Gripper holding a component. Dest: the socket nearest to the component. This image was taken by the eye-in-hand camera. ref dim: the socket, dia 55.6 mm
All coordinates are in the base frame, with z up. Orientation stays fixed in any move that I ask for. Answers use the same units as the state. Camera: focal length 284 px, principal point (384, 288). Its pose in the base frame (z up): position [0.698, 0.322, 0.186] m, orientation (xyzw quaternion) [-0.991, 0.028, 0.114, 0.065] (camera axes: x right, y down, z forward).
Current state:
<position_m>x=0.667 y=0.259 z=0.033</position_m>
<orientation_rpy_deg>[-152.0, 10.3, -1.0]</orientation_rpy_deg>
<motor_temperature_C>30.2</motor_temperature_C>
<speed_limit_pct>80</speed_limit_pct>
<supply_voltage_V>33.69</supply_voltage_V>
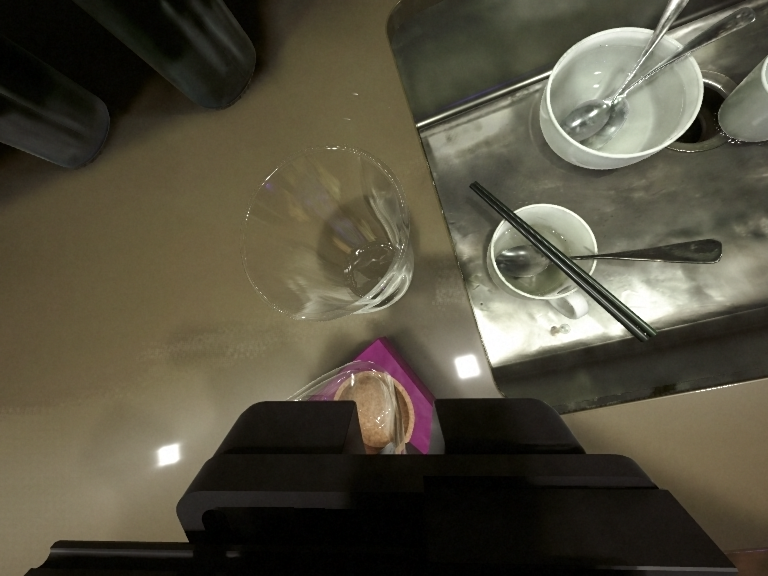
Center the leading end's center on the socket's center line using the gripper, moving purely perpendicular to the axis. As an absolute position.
x=0.670 y=0.239 z=0.033
